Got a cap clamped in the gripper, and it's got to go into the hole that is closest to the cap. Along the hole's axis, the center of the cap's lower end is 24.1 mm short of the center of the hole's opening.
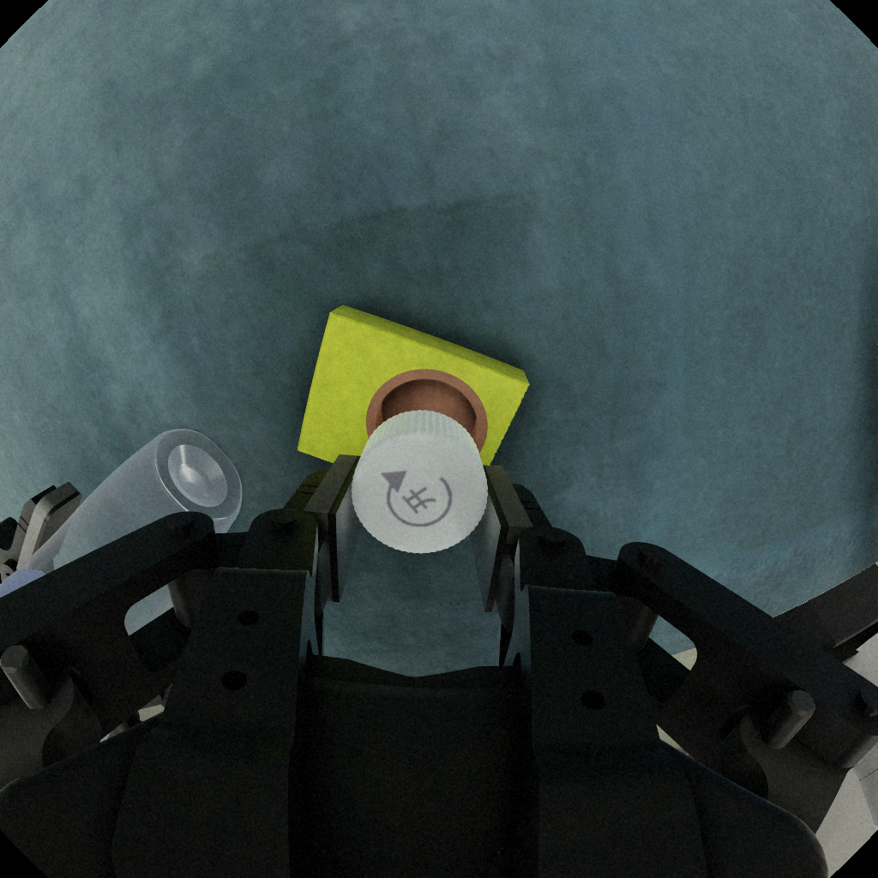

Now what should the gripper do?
Swing the cap's rear end 3° to the left and 10° away from the viewer, pivoting on its leading end. Move the cap 0.5 mm to the left. Then guide it straight in.
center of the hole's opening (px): (426, 427)
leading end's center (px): (420, 467)
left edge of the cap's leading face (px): (362, 457)
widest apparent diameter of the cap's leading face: 118 px
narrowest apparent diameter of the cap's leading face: 109 px
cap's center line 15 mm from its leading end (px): (419, 492)
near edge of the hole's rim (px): (434, 379)
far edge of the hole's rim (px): (418, 470)
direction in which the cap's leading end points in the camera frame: [-0.02, -0.32, 0.95]
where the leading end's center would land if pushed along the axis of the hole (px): (427, 427)
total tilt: 10°
